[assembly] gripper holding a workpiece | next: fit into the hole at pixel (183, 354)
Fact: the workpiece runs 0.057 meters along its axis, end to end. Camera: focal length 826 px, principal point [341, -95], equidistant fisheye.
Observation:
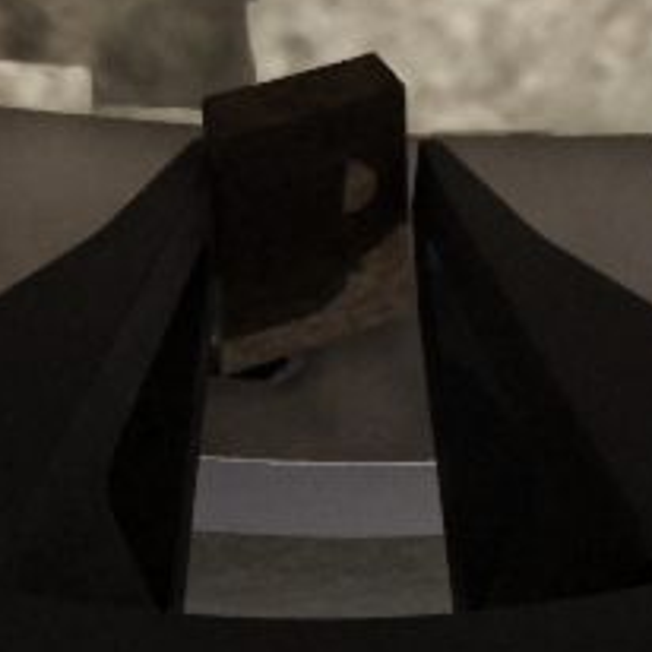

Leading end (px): [316, 343]
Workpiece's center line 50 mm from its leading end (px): [308, 128]
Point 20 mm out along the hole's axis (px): [174, 293]
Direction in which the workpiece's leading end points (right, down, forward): [0.00, 0.90, 0.44]
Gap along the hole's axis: 5.0 mm
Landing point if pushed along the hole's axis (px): [315, 357]
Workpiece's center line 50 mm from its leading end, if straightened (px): [336, 145]
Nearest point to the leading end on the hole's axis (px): [181, 340]
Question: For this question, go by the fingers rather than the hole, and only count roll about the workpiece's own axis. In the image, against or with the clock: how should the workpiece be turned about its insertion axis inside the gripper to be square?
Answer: with the clock
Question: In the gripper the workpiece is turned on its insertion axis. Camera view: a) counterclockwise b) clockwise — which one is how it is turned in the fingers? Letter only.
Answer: a
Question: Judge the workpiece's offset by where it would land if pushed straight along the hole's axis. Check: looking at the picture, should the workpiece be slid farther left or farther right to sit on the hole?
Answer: Farther left
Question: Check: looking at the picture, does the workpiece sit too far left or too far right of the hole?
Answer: Too far right
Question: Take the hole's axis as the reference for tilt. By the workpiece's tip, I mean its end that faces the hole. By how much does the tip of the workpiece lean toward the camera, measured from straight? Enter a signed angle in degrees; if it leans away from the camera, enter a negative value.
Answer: 4°
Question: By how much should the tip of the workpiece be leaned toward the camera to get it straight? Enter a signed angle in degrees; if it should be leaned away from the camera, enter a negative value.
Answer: -4°
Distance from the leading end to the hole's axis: 22.9 mm
